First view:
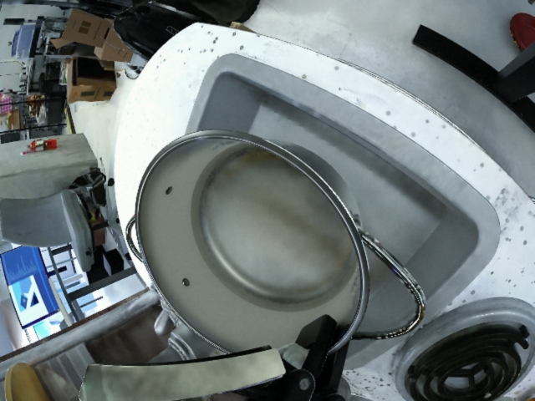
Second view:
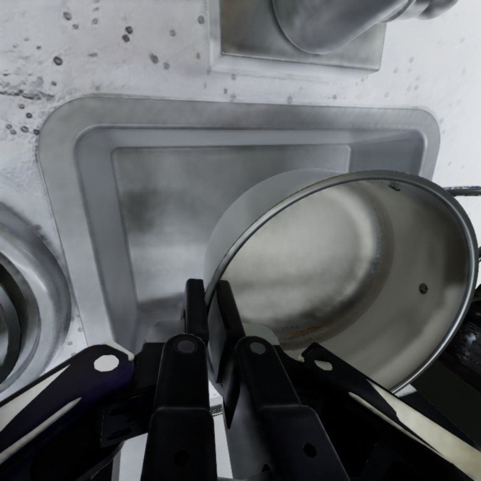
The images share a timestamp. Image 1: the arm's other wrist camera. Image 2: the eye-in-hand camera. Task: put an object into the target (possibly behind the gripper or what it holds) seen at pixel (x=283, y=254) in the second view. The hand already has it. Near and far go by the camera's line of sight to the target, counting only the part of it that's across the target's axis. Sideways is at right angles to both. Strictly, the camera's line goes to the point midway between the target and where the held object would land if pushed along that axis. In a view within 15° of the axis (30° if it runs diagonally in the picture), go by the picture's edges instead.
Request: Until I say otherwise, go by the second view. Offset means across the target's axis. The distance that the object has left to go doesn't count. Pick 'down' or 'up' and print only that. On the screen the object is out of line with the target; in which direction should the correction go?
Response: down

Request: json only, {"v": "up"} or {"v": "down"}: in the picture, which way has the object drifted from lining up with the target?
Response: {"v": "up"}

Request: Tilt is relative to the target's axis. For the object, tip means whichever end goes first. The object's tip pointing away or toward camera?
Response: away

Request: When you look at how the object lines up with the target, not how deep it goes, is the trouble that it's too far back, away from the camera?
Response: Yes

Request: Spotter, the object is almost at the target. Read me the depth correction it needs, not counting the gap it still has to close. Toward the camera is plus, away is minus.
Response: +1.3 mm

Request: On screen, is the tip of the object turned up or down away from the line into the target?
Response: up

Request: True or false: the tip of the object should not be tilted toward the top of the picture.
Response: True

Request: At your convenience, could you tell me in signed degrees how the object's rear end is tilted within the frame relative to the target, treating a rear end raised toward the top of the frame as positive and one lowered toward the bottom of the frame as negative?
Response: -6.7°
